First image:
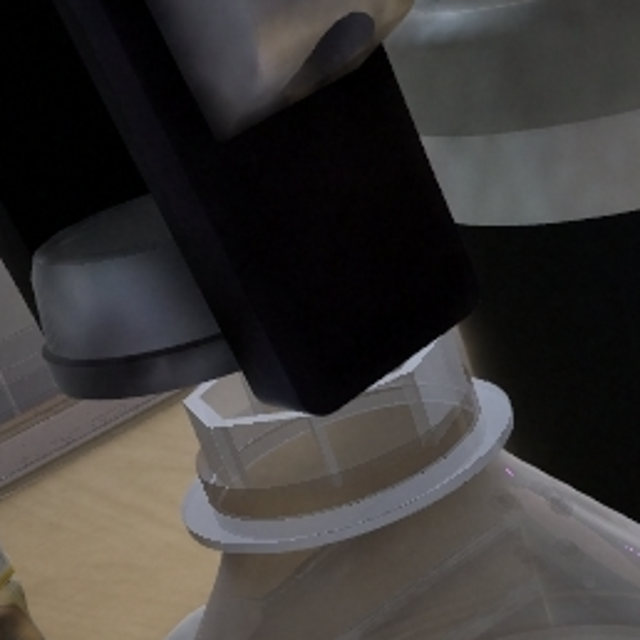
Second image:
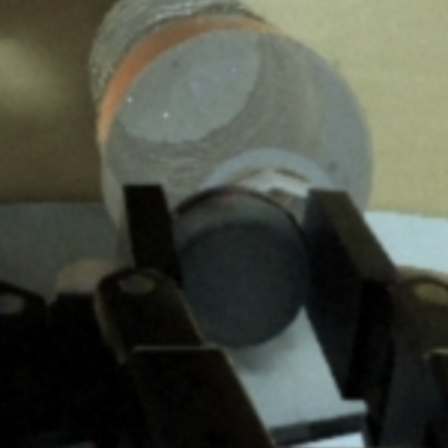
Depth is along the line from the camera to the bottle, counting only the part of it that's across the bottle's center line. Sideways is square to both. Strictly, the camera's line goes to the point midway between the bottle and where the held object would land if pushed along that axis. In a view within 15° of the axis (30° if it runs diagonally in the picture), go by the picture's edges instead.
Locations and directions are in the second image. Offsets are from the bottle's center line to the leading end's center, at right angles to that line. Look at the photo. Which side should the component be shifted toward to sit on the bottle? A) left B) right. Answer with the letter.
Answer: B
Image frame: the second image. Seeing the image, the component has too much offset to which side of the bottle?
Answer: The left
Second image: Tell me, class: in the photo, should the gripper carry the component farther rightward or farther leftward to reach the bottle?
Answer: It should carry it farther rightward.
